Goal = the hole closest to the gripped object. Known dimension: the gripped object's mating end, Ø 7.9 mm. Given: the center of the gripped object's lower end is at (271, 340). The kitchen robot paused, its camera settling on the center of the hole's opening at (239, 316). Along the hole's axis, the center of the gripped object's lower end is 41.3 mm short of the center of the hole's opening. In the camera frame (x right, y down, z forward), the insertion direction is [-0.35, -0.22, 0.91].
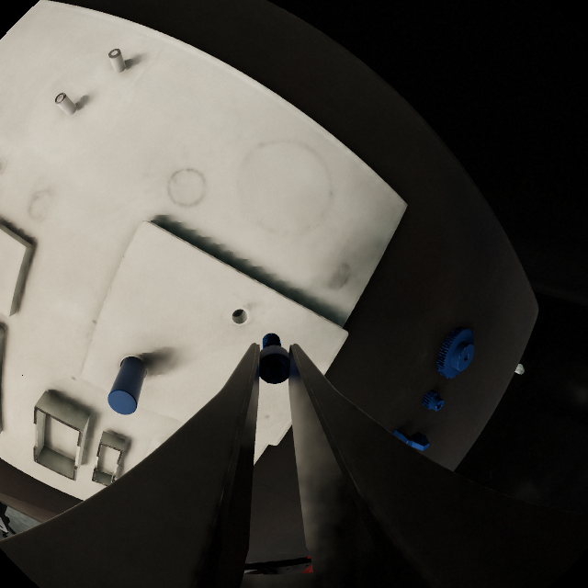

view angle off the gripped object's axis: 21 degrees
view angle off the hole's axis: 20 degrees
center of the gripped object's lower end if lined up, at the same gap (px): (255, 344)
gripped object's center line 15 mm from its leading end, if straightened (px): (281, 355)
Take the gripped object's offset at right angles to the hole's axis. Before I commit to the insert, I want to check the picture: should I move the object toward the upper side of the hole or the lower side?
Move it toward the lower side in the picture.
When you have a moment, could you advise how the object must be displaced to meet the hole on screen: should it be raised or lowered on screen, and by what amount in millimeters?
Lowered, 1.0 mm
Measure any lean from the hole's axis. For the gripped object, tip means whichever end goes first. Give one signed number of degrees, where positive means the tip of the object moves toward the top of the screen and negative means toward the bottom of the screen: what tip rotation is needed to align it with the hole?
3
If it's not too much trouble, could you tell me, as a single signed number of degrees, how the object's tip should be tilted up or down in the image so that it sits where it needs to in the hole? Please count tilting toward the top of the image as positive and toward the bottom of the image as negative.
+3°
